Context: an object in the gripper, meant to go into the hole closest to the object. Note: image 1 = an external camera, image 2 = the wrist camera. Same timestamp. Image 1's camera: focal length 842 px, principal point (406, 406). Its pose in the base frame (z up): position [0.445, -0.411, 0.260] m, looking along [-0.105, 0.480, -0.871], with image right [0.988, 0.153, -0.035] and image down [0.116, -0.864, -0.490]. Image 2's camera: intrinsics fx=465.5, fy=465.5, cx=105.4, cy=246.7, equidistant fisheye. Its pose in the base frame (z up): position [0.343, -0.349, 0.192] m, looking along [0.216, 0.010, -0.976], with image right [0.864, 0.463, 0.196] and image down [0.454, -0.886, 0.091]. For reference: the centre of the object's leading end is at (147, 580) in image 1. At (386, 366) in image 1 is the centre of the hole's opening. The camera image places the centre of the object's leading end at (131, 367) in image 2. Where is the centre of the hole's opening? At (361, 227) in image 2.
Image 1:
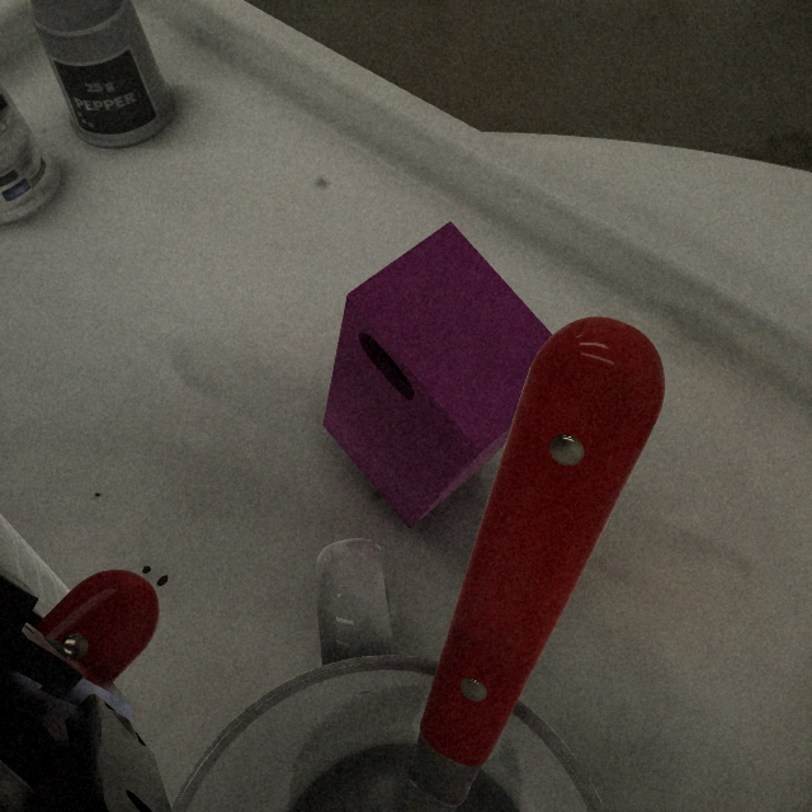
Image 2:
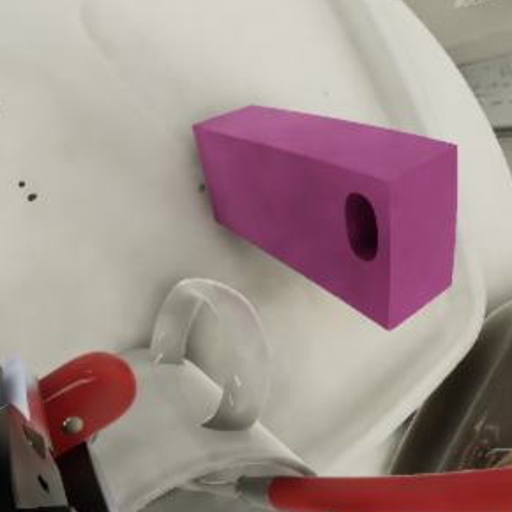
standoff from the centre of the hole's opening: 67.1 mm
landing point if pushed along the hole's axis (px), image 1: (402, 384)
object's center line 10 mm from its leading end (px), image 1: (108, 619)
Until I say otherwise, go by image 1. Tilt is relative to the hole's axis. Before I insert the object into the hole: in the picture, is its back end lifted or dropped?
Dropped
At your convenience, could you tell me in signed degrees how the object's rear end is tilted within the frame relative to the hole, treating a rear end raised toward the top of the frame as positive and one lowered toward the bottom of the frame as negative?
-8°
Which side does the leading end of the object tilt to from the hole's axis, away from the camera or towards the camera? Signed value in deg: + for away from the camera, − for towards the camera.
5
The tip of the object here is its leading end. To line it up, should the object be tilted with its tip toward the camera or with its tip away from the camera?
Tilt it 5° with its tip toward the camera.
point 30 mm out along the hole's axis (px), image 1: (279, 446)
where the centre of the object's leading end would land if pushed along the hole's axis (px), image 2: (363, 247)
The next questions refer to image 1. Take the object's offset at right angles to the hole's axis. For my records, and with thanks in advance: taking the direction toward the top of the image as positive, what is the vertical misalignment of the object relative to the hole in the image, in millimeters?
-5.5 mm
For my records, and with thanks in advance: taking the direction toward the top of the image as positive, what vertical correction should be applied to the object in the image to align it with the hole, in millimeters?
+5.5 mm
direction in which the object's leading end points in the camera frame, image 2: [0.84, -0.53, 0.13]
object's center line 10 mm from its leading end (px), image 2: (92, 392)
